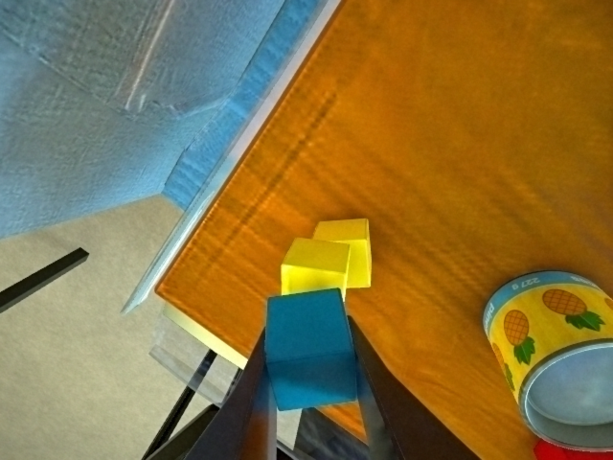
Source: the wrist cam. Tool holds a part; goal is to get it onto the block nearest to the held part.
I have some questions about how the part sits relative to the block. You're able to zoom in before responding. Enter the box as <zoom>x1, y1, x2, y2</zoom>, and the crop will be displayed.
<zoom>200, 230, 400, 430</zoom>
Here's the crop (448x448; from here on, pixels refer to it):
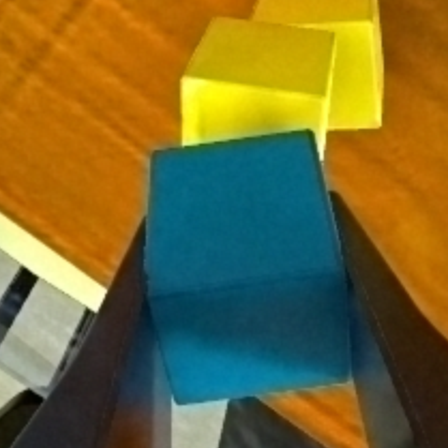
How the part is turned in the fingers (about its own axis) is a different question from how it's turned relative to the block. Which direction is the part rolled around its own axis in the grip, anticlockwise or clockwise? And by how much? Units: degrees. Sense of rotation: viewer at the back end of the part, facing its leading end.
anticlockwise, 1.2°
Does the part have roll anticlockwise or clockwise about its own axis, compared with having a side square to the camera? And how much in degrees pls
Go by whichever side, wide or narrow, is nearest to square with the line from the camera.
anticlockwise, 3.0°
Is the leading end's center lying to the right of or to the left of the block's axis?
right
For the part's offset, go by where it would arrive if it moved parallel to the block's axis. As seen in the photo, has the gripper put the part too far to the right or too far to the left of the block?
It has put it too far to the right.
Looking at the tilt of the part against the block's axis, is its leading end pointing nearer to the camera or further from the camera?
nearer
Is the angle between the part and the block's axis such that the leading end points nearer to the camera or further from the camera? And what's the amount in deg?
nearer, 4.8°
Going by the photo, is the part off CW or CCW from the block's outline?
It's off 8.0° CCW.
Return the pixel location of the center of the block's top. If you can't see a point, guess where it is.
(250, 152)
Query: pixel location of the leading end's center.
(241, 196)
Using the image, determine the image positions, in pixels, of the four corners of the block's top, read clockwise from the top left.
(179, 77), (328, 95), (316, 223), (180, 203)
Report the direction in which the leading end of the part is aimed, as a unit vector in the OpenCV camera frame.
[-0.07, -0.53, 0.84]
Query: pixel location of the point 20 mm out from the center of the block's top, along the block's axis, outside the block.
(230, 219)
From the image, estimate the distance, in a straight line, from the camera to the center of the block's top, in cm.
15.0 cm
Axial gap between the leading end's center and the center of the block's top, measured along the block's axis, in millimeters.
14 mm
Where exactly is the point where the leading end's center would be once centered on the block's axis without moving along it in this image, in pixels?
(237, 196)
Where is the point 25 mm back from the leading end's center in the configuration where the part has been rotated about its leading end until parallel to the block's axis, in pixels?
(211, 301)
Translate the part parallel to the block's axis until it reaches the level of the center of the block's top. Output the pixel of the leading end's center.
(253, 151)
